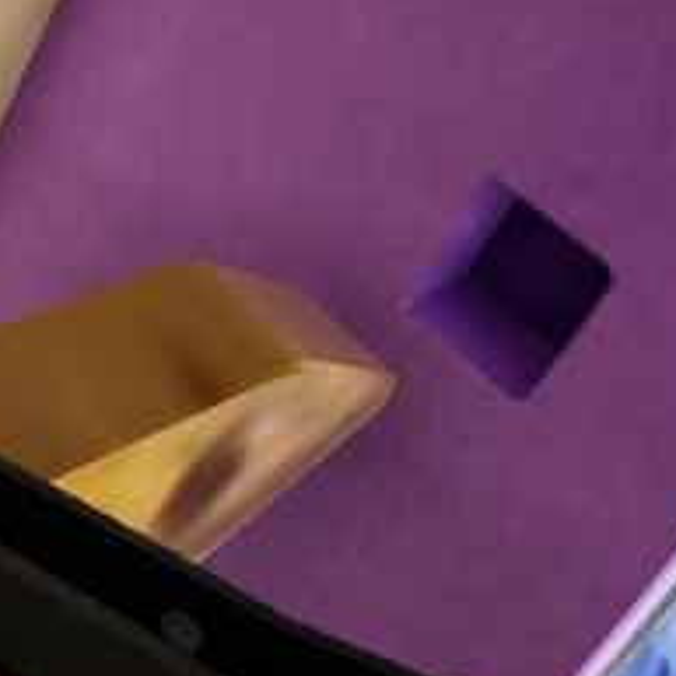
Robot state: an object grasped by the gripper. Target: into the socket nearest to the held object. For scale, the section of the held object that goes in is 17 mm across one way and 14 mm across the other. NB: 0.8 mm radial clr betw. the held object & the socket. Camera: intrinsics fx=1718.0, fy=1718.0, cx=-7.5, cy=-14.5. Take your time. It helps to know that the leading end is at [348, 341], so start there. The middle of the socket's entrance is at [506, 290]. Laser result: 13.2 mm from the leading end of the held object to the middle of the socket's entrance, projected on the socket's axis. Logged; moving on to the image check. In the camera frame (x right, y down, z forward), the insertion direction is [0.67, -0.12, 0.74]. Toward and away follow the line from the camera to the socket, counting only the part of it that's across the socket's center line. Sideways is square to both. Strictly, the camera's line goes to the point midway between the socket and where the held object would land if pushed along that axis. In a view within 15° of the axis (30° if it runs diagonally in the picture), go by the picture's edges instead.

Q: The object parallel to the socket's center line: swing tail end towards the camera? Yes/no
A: Yes
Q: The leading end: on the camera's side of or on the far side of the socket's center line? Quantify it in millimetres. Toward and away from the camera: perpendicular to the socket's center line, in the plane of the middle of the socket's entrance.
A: 10.7 mm to the far side
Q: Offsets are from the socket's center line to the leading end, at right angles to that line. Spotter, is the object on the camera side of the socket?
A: No
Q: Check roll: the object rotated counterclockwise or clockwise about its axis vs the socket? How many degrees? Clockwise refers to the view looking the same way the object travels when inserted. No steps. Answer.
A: 1° counterclockwise
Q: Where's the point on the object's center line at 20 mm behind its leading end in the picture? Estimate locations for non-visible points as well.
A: [220, 401]
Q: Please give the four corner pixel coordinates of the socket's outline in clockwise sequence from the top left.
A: [490, 172], [618, 273], [521, 408], [403, 306]
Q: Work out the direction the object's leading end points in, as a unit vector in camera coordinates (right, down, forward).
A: [0.73, -0.13, 0.67]
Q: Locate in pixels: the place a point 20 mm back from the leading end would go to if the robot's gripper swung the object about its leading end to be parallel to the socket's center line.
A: [236, 400]
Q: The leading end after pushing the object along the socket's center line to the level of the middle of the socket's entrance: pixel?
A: [413, 308]
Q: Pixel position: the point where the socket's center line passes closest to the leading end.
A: [444, 324]
